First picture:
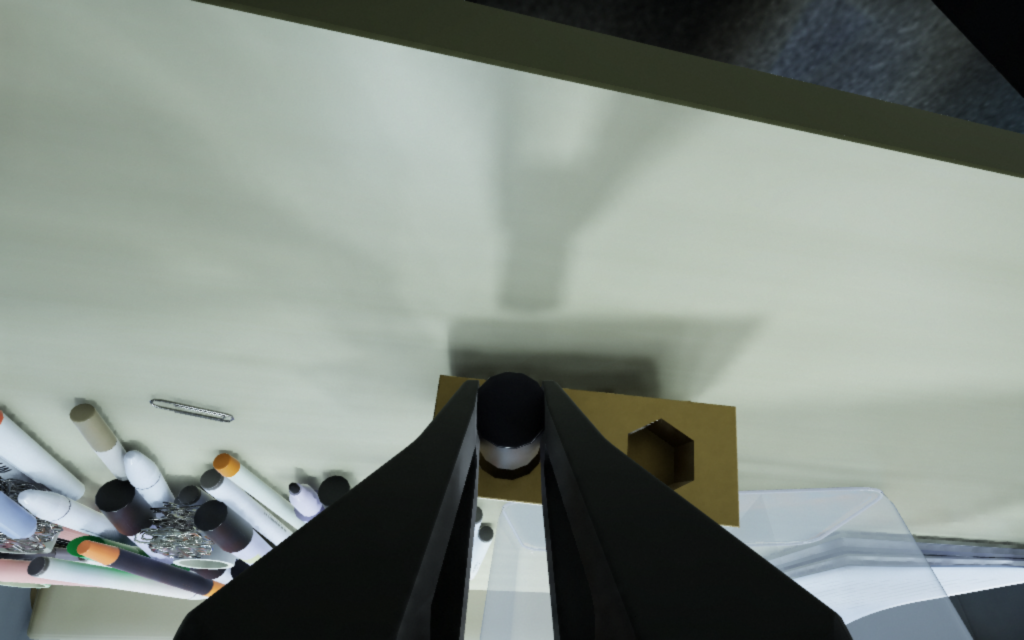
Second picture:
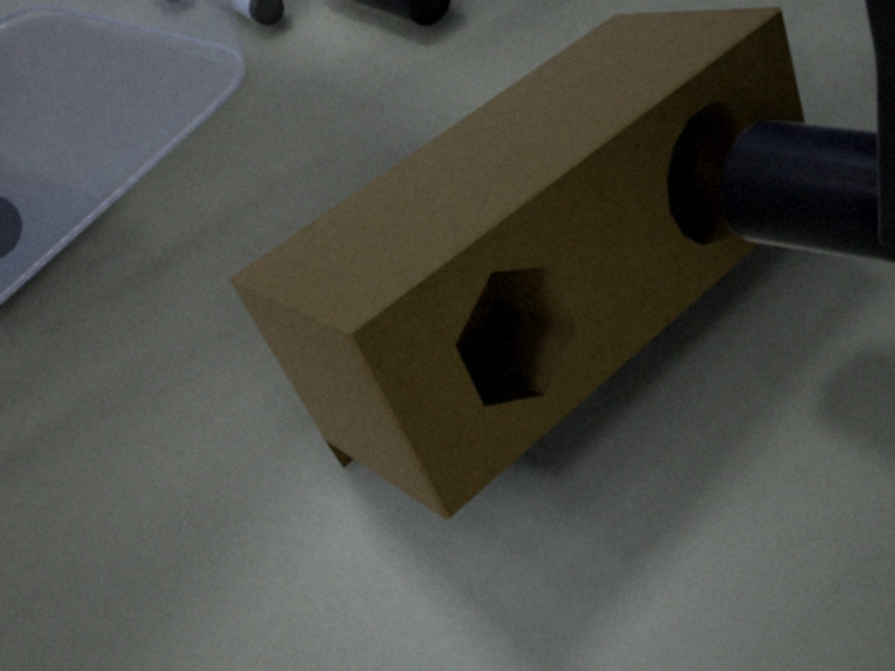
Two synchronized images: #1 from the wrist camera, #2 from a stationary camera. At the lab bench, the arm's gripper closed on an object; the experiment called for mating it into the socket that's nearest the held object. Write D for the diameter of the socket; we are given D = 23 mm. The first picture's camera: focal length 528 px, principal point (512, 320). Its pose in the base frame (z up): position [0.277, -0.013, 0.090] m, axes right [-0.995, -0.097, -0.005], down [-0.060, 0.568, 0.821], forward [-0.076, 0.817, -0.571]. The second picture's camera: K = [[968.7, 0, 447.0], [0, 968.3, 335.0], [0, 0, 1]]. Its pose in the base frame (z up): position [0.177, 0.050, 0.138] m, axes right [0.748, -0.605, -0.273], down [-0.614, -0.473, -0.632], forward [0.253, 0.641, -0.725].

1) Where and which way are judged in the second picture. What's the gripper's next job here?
It's lined up and straight, so push it straight in.
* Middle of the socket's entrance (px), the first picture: (508, 439)
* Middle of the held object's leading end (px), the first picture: (509, 436)
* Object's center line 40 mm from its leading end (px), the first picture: (510, 411)
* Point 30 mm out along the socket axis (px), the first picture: (507, 425)
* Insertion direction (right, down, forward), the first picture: [0.00, 0.33, 0.94]
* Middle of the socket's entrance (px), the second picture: (716, 174)
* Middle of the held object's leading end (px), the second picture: (758, 180)
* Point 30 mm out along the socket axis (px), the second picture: (891, 195)
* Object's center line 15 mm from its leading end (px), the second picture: (845, 192)
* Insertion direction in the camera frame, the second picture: [-0.57, -0.23, 0.79]
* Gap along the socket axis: 8 mm
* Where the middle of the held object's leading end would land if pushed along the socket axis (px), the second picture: (715, 175)
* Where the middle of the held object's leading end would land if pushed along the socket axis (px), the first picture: (509, 439)
